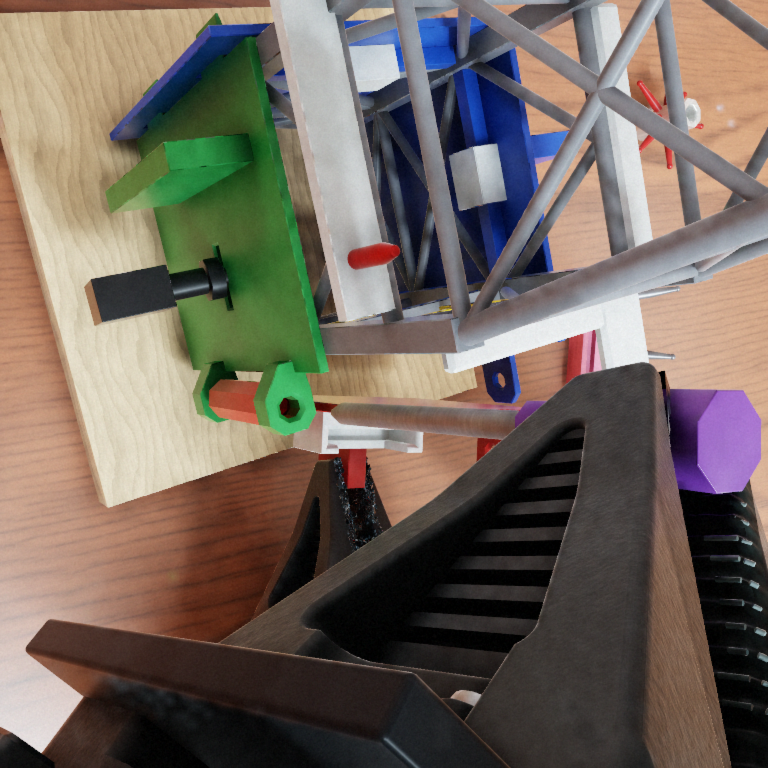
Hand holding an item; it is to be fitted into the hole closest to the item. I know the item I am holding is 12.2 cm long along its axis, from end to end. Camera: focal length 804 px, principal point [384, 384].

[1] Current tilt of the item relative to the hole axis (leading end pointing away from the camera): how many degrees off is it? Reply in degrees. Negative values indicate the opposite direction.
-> -1
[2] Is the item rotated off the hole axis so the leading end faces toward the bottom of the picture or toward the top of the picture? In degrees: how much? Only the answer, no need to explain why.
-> 1° down
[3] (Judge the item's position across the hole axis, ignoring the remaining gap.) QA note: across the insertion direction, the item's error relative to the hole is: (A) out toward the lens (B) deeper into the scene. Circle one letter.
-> A
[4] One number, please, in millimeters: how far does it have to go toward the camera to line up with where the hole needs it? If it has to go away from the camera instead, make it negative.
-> -1.6 mm
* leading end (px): [333, 412]
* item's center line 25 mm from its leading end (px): [381, 416]
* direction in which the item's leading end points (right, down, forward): [-0.53, 0.00, 0.85]
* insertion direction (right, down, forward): [-0.51, -0.03, 0.86]
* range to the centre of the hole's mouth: 25.0 cm
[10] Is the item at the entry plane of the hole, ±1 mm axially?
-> no
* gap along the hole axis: 31.6 mm
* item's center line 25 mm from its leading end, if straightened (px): [380, 418]
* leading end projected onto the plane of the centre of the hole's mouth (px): [286, 406]
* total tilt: 2°
